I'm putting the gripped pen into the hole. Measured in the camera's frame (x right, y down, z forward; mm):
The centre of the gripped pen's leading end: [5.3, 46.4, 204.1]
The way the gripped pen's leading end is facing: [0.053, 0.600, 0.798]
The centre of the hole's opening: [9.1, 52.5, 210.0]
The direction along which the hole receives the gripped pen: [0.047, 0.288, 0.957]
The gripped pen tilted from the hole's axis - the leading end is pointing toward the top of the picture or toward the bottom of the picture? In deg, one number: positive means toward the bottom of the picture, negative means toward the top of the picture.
20.1

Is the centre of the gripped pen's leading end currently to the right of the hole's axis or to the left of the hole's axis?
left

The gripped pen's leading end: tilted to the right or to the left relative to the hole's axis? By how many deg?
right, 0.6 degrees

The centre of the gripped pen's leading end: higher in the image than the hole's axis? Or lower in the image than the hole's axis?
higher
